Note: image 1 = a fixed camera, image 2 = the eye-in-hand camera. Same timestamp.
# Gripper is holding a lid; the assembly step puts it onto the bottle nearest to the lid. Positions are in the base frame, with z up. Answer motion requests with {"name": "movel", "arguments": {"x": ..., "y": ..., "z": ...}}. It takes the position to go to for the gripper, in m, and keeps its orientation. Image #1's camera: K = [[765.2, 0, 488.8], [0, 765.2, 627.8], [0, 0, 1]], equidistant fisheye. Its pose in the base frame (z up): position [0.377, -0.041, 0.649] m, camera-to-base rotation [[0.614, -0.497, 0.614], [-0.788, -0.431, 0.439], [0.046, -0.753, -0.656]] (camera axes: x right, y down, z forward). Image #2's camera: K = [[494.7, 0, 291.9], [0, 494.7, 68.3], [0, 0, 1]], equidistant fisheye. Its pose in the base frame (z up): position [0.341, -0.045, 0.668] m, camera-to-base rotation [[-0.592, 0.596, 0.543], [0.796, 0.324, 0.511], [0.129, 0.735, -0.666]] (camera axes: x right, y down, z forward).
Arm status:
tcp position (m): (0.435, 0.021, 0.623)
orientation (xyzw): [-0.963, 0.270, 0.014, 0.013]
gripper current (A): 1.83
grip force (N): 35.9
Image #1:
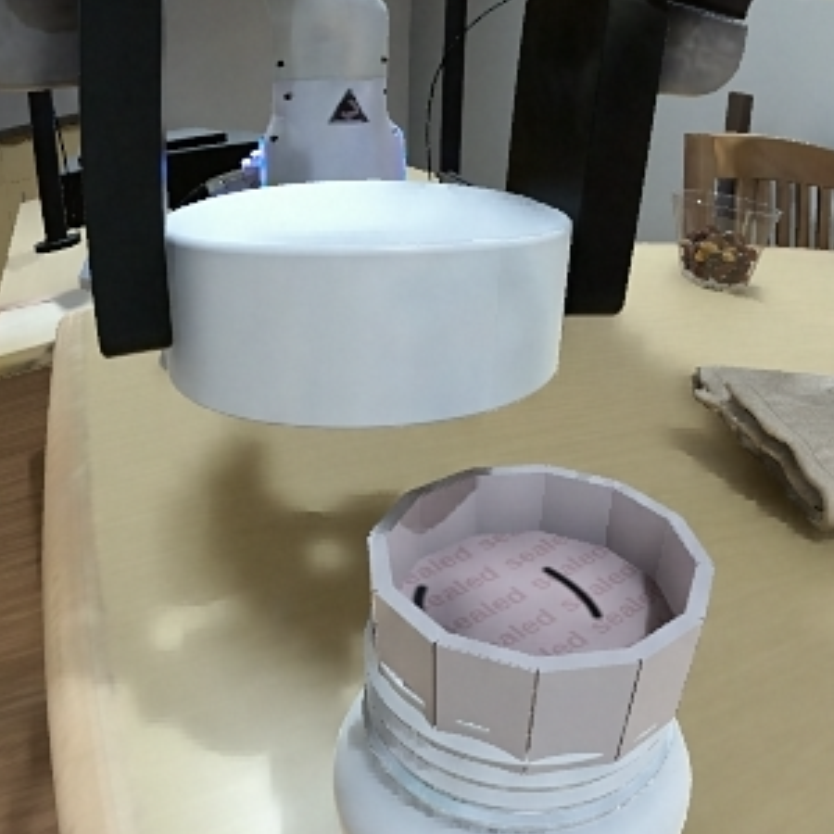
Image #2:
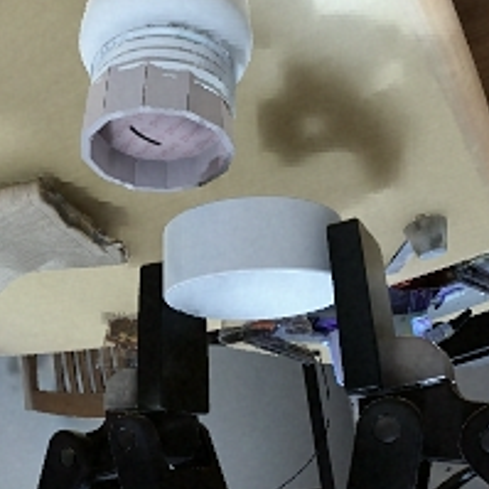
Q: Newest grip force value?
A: 35.9 N

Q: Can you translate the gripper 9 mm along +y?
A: {"name": "movel", "arguments": {"x": 0.435, "y": 0.030, "z": 0.623}}
